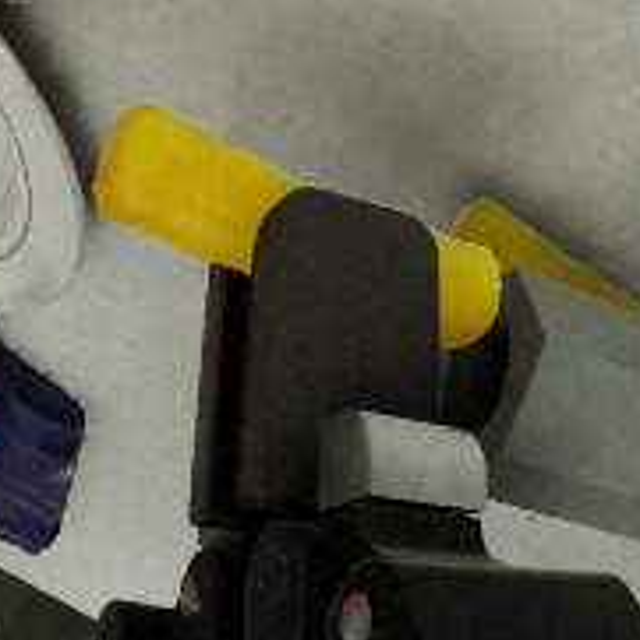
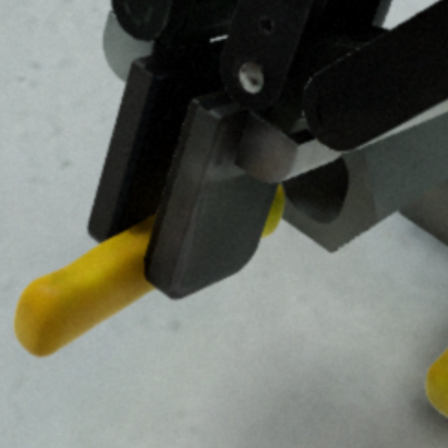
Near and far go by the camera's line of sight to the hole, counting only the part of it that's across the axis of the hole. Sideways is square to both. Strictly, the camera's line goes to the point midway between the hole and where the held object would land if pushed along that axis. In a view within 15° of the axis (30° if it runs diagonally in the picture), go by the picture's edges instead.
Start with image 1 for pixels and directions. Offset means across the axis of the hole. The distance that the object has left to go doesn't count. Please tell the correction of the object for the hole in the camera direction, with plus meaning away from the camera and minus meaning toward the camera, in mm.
+2.0 mm
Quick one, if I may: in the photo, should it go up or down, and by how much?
Down, 9.2 mm
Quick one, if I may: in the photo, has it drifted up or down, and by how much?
Up, 9.2 mm
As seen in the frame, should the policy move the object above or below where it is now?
Below
